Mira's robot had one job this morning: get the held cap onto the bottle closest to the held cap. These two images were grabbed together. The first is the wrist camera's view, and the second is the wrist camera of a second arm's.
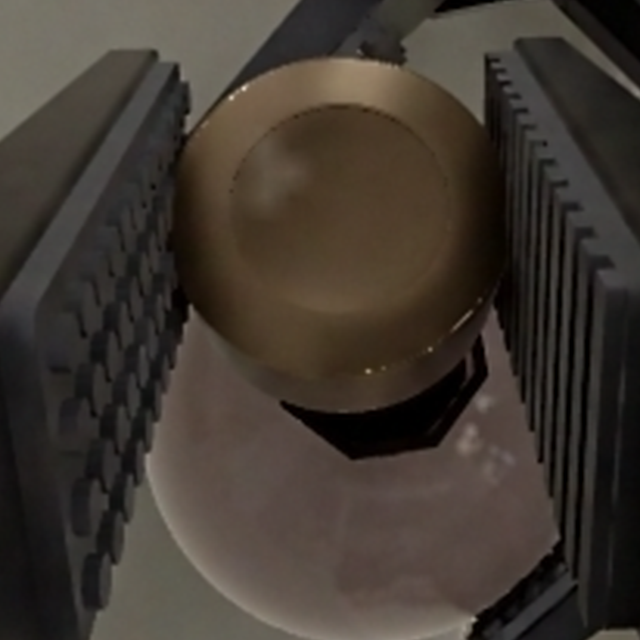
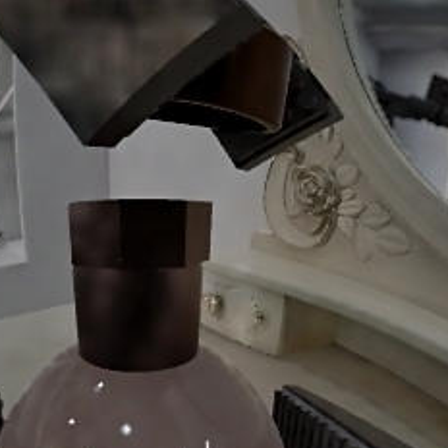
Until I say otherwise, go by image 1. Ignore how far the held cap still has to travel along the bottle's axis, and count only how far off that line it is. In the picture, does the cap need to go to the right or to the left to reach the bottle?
It needs to go to the right.
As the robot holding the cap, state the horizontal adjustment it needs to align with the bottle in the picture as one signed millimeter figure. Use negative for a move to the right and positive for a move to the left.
-4 mm
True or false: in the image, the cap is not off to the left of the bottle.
False
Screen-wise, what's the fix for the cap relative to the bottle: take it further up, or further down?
Take it further down on the screen.
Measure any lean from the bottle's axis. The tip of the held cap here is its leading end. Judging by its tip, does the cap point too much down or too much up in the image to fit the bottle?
down
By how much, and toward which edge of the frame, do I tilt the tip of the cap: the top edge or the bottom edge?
8° toward the top edge
